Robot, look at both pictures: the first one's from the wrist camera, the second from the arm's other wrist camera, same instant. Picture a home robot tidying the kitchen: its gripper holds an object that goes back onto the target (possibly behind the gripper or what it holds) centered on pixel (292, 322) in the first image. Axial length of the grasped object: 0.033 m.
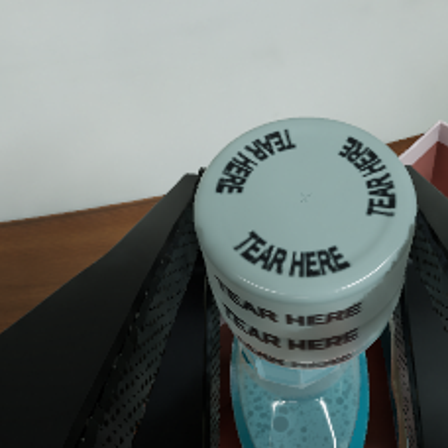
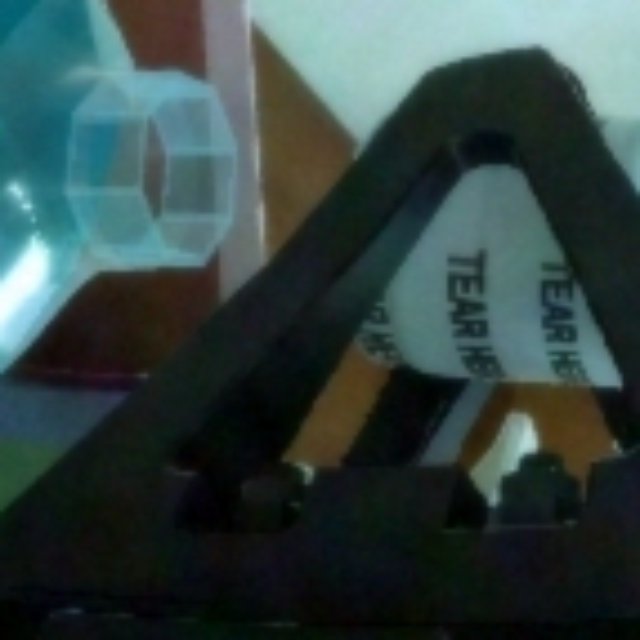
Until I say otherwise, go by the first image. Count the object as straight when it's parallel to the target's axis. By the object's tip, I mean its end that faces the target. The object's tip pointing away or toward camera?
away
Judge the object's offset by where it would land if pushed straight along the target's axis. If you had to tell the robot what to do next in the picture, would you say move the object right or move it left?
I'd say move it left.
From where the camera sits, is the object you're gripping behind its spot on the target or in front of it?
In front
